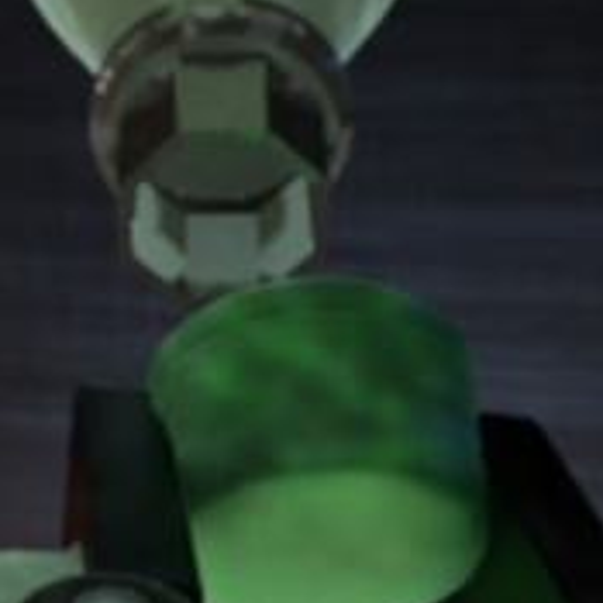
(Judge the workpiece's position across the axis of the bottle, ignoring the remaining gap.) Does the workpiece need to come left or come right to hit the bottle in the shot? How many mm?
Left, 6.5 mm
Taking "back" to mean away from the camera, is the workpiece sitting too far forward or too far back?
too far forward
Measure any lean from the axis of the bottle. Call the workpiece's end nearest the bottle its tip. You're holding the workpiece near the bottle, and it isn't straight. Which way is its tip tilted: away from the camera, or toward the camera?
toward
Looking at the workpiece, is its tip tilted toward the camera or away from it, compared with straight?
toward
